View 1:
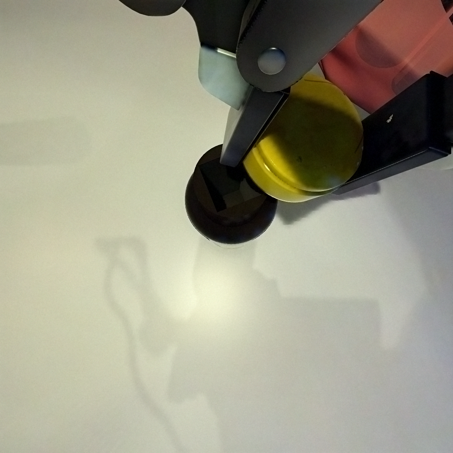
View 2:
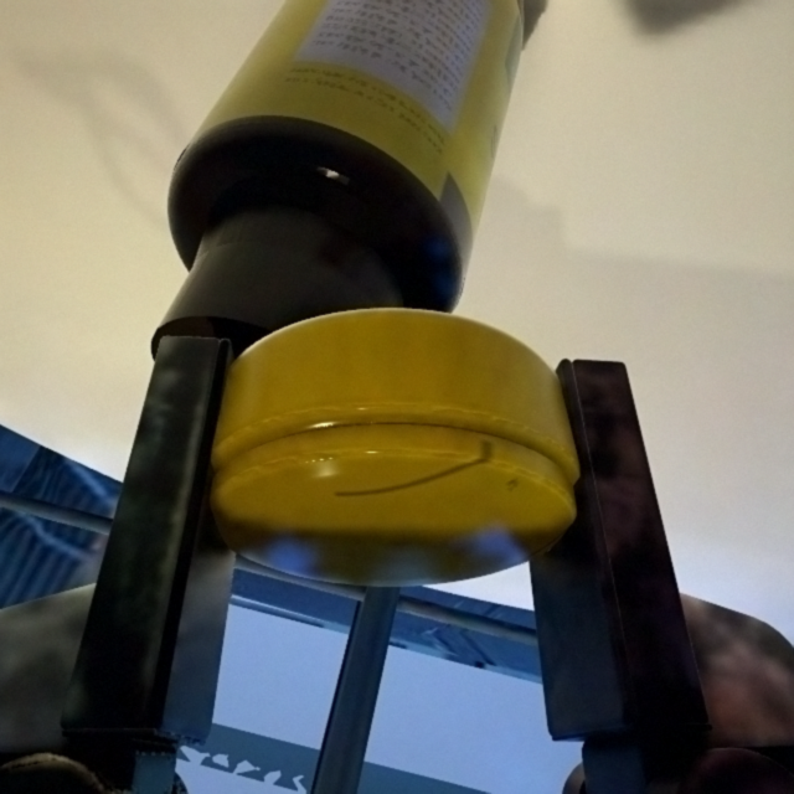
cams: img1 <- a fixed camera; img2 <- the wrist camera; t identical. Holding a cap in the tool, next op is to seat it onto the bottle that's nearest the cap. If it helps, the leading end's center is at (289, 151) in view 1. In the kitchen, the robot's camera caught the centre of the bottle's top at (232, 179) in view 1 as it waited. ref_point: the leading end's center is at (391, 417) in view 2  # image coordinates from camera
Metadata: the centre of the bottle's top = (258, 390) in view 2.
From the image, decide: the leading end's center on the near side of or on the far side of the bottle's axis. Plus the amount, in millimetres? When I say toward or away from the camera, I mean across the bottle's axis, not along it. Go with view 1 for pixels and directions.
Far side, 15.6 mm
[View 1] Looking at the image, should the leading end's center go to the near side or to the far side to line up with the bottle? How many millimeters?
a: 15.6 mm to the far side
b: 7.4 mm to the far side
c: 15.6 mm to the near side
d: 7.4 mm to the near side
c
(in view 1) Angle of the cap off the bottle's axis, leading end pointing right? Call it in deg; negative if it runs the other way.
-13
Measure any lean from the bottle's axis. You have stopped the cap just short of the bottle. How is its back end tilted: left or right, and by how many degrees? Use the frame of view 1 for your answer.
Right, 13°
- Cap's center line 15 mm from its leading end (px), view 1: (315, 127)
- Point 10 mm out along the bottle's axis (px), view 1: (232, 168)
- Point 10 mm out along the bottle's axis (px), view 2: (232, 450)
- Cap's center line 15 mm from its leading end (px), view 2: (391, 538)
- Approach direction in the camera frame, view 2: [0.23, -0.83, 0.52]
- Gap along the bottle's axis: 5.8 mm
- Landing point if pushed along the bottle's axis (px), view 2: (402, 377)
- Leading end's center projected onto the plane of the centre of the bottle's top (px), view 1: (285, 158)
